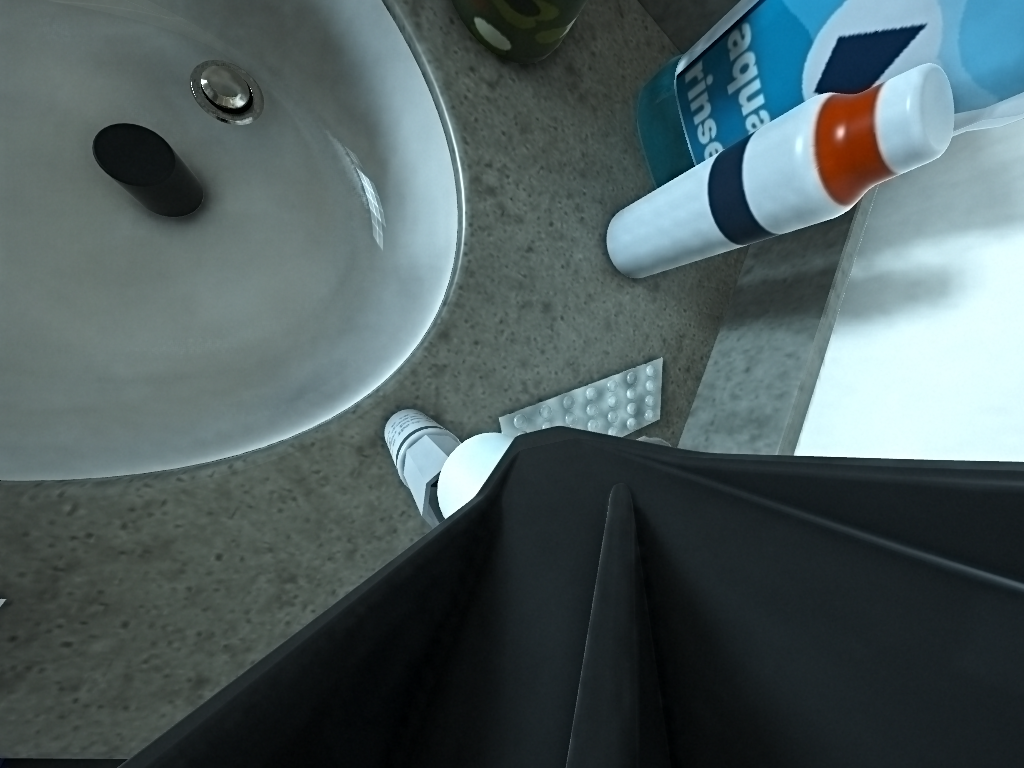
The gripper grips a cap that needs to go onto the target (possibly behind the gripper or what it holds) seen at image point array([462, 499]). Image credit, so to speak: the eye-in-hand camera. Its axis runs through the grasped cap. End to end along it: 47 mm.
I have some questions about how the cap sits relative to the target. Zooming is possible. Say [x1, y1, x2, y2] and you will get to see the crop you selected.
[350, 380, 570, 600]
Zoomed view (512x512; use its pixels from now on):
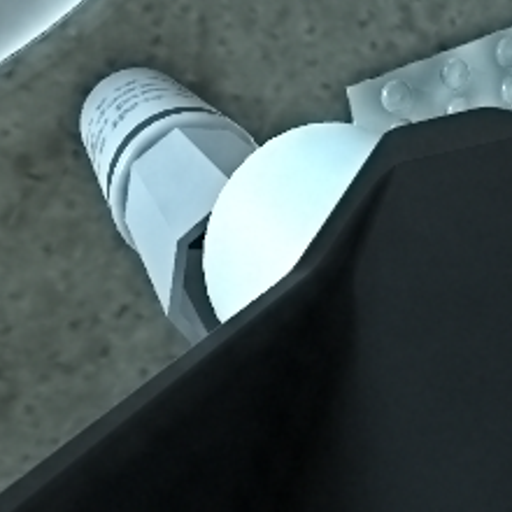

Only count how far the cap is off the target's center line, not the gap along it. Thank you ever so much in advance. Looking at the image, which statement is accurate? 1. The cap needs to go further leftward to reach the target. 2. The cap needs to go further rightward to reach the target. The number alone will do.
1

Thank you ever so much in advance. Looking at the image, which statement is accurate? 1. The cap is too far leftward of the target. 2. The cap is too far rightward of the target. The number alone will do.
2

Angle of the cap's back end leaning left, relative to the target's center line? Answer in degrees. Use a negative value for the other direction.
-6

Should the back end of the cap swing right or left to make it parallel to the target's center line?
left

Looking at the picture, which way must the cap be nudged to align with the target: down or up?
Down

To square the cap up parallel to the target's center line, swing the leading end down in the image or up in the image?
down

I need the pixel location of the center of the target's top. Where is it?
(262, 277)

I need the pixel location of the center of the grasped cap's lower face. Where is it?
(312, 234)

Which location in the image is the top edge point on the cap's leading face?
(314, 120)

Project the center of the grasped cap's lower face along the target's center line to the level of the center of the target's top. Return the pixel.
(302, 225)
